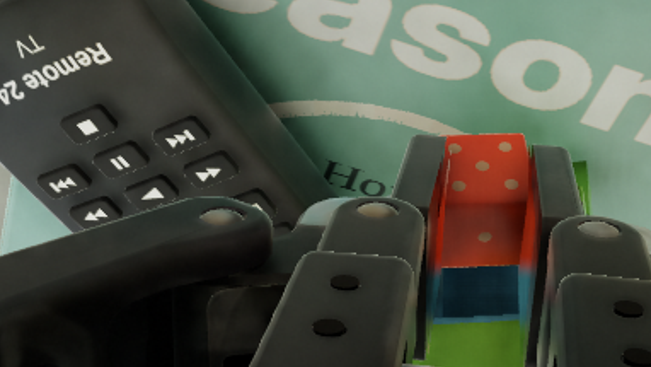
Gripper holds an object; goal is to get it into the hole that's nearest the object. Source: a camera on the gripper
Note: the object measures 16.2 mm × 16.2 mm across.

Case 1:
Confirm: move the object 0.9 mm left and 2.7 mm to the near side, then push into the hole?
Not yet. Swing the object's tail end 16 degrees left and 9 degrees to the near side, pivoting on its leading end. Roll it 7 degrees clockwise, as seen from its tail end. Then make that move, and push it straight in.

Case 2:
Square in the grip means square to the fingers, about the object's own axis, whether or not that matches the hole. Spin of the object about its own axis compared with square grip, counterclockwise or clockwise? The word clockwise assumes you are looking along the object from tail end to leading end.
Counterclockwise

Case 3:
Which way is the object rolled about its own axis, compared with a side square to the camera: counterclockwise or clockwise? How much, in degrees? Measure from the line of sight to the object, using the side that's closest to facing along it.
9 degrees counterclockwise

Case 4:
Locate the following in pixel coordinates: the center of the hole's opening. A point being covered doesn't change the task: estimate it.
[483, 266]

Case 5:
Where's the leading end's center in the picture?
[477, 232]

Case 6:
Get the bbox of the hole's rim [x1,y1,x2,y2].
[430, 215, 537, 319]

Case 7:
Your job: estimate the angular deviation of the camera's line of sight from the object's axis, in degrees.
41

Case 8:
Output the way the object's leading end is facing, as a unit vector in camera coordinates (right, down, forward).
[-0.04, 0.77, 0.63]

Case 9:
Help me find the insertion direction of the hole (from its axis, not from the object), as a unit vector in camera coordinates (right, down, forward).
[0.18, 0.60, 0.78]

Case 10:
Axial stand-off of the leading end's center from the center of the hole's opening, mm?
7.5 mm

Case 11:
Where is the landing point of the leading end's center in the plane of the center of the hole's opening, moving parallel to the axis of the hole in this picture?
[484, 251]
